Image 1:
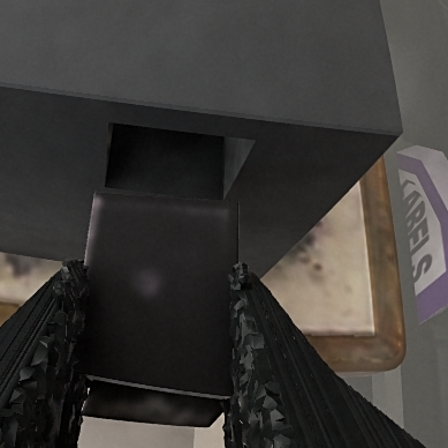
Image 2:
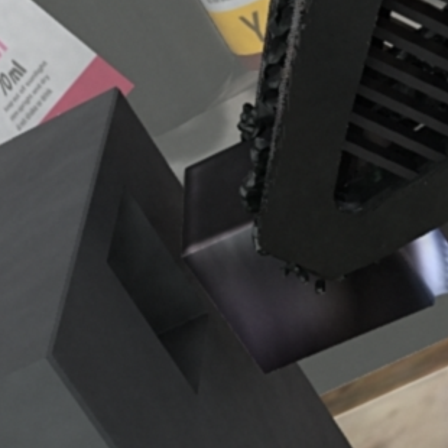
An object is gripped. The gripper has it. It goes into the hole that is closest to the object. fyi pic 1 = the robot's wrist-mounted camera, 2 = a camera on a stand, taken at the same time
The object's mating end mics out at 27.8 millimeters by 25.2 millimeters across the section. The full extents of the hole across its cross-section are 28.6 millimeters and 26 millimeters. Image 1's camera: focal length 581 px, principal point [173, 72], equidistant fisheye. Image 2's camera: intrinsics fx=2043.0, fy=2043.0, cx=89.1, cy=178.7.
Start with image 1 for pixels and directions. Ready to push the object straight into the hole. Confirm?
Not yet. Turn the object 8 deg clockwise, as seen from its back end. Shift the object 2 mm closer to the camera. Then guide it straight in.
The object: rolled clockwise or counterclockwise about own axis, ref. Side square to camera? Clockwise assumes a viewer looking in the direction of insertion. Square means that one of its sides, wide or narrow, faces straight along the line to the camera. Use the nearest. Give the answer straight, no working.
Counterclockwise
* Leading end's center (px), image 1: [167, 222]
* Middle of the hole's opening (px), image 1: [172, 166]
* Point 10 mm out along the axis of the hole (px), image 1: [168, 214]
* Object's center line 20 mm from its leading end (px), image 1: [158, 326]
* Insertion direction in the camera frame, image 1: [0.07, -0.82, 0.57]
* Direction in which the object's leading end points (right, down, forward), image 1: [0.08, -0.83, 0.56]
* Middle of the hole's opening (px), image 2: [160, 288]
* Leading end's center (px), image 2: [223, 270]
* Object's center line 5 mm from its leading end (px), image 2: [249, 259]
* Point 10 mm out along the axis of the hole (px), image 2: [212, 264]
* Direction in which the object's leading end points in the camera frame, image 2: [-0.85, 0.39, 0.34]
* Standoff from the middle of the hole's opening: 11 mm
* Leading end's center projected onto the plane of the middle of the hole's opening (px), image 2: [166, 297]
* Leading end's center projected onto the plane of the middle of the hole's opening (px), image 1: [171, 170]
